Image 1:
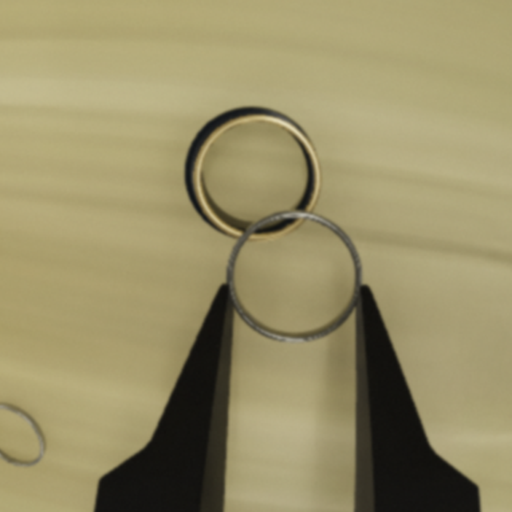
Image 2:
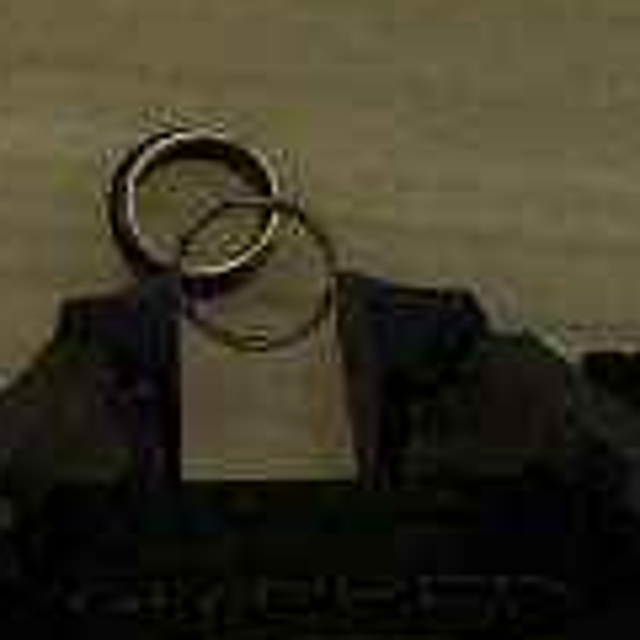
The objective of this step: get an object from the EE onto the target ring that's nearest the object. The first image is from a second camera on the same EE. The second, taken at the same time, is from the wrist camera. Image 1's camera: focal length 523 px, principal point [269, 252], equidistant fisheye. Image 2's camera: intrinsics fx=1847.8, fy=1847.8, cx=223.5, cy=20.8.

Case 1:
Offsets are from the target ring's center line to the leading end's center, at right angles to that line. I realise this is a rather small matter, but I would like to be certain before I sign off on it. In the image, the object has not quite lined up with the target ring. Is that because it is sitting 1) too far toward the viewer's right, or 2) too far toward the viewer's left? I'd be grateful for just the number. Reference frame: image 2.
1

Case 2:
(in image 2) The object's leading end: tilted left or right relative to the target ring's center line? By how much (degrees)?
0°

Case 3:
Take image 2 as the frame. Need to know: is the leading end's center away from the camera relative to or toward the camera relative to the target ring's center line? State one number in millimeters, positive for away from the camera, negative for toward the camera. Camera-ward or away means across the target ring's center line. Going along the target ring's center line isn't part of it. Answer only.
-14.0
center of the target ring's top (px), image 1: [256, 179]
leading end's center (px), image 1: [294, 275]
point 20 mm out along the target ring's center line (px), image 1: [241, 198]
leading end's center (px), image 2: [255, 275]
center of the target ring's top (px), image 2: [202, 198]
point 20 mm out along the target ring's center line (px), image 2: [200, 132]
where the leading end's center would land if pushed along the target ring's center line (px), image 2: [254, 296]
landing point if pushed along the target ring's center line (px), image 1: [295, 262]

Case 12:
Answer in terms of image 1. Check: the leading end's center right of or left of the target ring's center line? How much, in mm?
right, 6.6 mm

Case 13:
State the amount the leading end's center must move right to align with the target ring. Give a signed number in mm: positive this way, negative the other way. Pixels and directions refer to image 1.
-6.6
